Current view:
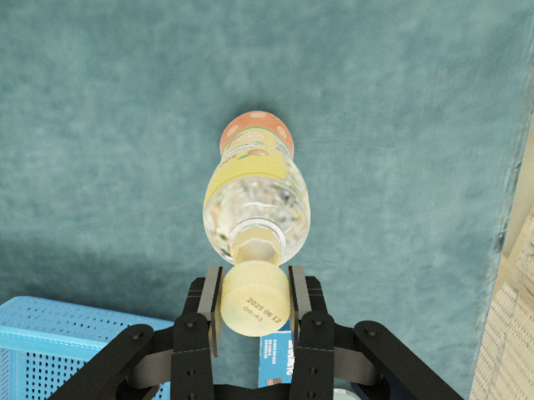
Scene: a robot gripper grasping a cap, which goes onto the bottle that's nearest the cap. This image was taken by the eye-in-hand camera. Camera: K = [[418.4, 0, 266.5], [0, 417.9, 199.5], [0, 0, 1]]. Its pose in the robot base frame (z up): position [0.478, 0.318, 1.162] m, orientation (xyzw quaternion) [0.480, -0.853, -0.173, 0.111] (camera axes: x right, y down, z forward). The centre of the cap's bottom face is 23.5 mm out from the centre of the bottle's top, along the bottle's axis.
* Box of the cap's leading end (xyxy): [222, 260, 289, 311]
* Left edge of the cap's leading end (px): (222, 286)
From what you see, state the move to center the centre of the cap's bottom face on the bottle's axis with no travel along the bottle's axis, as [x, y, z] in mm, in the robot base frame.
[-0.1, -0.6, 0.0]
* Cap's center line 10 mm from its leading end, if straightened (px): (255, 300)
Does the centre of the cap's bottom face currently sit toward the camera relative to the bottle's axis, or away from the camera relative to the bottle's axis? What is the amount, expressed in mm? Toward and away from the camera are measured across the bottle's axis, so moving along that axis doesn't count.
0 mm
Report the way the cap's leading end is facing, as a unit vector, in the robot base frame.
[0.07, -0.05, -1.00]
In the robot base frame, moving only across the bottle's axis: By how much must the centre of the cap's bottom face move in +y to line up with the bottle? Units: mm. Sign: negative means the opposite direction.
-1
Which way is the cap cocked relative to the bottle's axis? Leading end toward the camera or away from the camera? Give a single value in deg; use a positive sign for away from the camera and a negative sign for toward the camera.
-5
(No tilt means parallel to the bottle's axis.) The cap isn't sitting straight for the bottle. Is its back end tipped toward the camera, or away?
Away
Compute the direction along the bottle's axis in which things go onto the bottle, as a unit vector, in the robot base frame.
[0.00, 0.00, -1.00]
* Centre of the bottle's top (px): (256, 259)
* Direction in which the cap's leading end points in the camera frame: [-0.02, -0.48, 0.88]
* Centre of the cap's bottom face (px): (255, 286)
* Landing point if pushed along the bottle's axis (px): (255, 259)
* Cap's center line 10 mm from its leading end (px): (255, 301)
